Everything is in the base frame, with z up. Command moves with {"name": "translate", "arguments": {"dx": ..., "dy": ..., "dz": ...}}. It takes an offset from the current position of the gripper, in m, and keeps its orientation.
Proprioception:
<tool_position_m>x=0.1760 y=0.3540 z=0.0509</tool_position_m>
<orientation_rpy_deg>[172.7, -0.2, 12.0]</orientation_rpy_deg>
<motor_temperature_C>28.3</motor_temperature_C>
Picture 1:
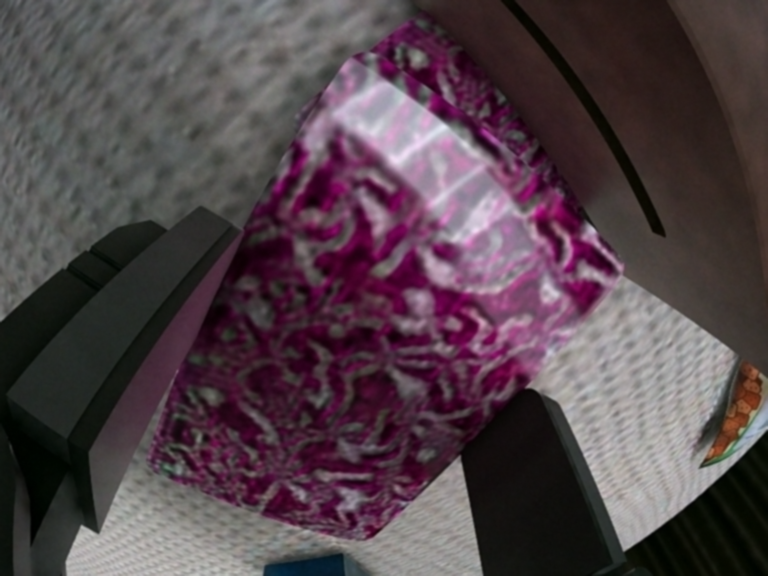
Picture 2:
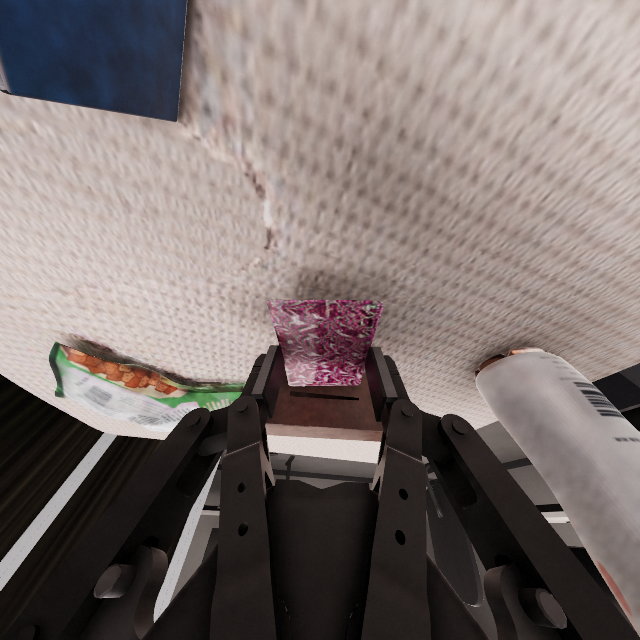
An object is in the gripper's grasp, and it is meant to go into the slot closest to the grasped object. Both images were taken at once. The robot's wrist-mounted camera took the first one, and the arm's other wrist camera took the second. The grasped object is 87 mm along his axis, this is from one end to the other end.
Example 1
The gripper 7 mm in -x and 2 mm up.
{"name": "translate", "arguments": {"dx": -0.0070, "dy": 0.0000, "dz": 0.0020}}
